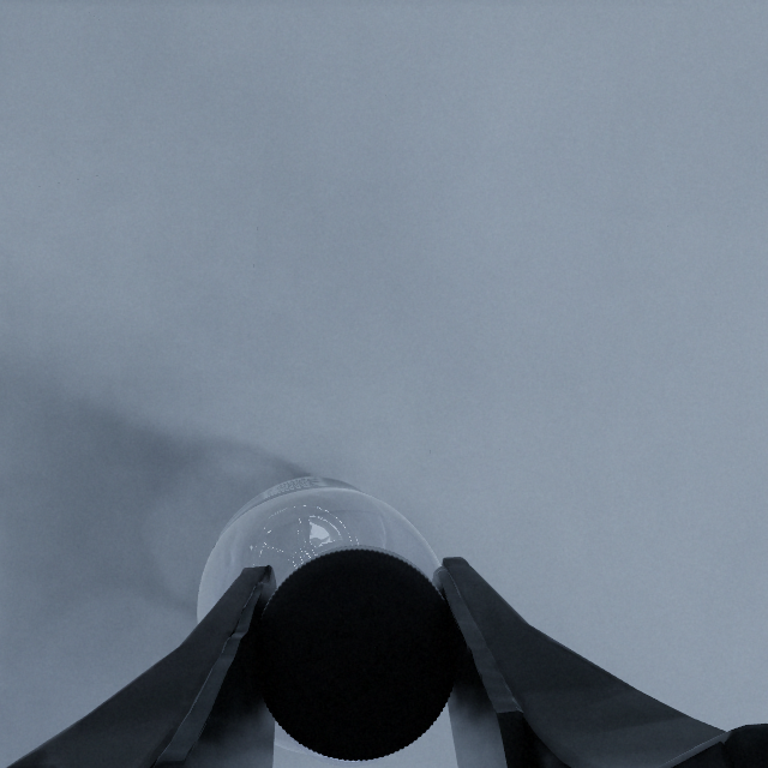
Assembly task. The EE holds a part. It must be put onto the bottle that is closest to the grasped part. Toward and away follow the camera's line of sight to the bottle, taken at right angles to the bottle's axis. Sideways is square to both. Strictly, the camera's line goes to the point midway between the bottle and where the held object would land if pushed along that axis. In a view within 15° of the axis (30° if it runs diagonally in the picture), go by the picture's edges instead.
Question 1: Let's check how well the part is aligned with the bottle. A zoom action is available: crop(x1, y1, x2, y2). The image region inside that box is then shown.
crop(180, 348, 600, 768)
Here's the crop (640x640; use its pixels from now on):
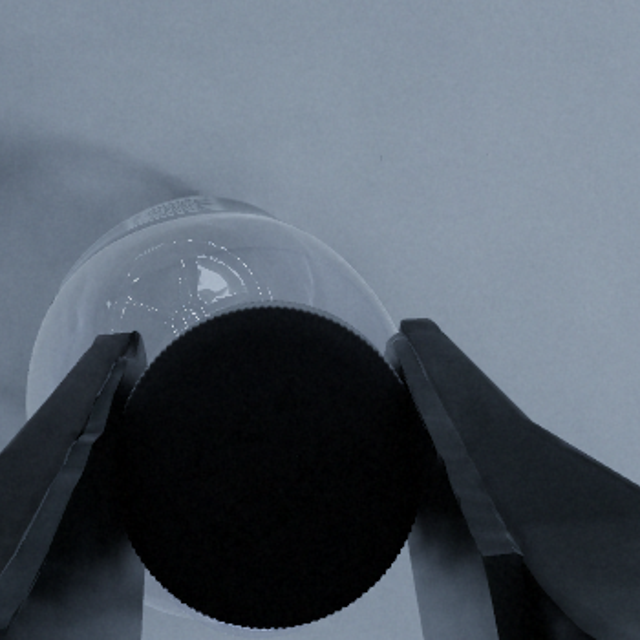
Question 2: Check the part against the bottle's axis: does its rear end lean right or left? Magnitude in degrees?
5° left
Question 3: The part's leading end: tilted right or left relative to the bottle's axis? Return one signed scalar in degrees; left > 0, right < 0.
-5
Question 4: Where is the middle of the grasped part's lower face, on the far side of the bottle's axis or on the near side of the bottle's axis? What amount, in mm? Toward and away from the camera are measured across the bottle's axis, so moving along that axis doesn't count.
8.7 mm to the near side
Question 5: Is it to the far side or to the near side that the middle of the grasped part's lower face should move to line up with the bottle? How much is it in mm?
8.7 mm to the far side
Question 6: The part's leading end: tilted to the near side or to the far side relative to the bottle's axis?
Far side
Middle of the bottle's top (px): (266, 518)
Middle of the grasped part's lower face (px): (270, 446)
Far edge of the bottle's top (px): (312, 623)
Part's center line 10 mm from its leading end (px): (269, 460)
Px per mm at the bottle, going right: 9.3
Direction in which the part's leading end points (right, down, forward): [-0.02, 0.17, 0.99]
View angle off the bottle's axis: 17°
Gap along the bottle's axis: 6.8 mm
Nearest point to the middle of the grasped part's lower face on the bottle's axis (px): (274, 537)
